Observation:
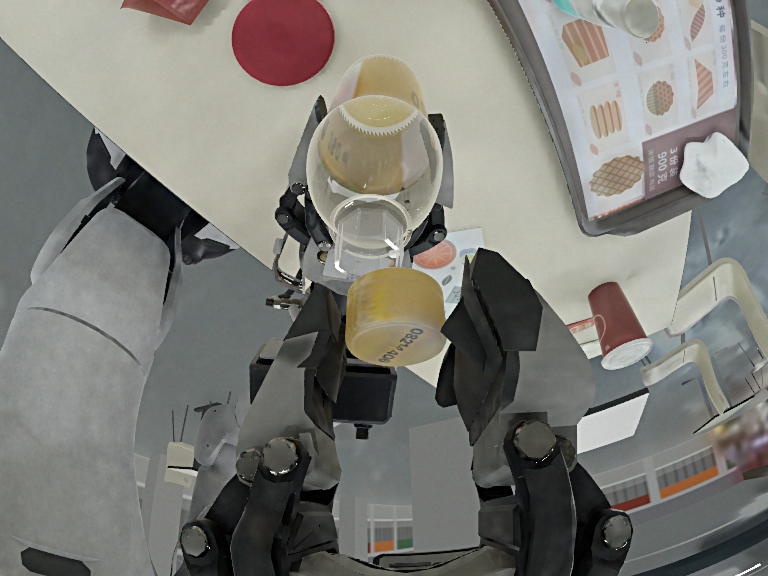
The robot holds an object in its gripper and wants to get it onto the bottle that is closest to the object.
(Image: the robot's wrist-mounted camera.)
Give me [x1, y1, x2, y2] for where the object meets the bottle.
[310, 180, 500, 370]
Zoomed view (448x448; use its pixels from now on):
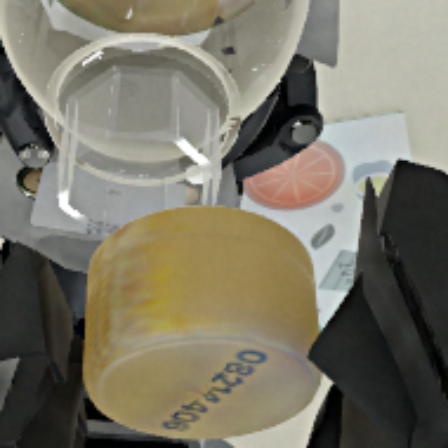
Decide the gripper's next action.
Move the object 8.6 mm to the left and 1.1 mm nearer to the camera. Then slide it straight on.
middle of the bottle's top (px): (137, 191)
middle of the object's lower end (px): (201, 277)
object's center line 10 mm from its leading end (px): (202, 343)
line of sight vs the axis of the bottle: 47 degrees
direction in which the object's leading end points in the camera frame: [0.00, -0.79, 0.61]
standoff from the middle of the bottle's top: 14.0 mm
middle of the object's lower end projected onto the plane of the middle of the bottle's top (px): (199, 197)
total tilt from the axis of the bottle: 1 degree
